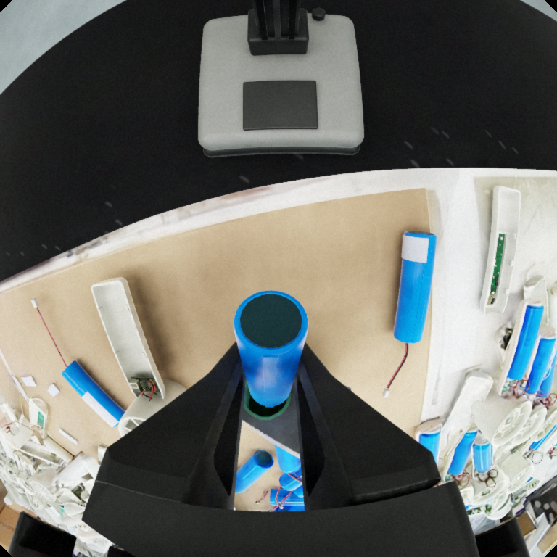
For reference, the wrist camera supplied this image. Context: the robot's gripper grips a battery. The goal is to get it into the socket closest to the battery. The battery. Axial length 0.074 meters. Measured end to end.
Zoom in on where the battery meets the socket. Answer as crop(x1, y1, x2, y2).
crop(180, 300, 330, 450)
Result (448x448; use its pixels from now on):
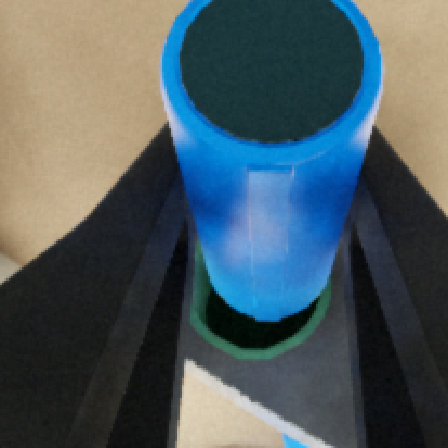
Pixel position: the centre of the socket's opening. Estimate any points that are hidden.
[255, 285]
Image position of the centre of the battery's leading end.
[268, 262]
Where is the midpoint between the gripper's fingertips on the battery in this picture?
[270, 147]
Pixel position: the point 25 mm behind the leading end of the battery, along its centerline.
[269, 220]
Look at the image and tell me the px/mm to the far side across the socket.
5.3
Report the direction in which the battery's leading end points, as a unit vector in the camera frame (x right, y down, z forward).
[-0.03, 0.62, 0.78]
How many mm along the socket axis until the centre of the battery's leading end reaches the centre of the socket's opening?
1.4 mm
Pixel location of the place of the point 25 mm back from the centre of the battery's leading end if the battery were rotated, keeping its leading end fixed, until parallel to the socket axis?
[259, 215]
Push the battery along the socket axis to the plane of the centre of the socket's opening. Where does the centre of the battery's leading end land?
[269, 264]
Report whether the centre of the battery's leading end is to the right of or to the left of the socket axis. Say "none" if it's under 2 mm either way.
right
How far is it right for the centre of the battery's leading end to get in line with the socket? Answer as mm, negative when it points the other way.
-3.4
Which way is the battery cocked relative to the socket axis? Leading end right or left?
left
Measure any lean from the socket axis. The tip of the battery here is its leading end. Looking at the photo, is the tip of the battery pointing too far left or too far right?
It's pointing too far left.
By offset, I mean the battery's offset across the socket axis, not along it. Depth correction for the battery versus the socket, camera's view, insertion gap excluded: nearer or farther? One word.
nearer
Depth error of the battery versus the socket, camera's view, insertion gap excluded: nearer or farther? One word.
farther
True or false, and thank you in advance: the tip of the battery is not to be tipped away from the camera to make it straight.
True
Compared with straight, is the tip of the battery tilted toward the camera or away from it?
The tip is tilted 2.7° away from the camera.
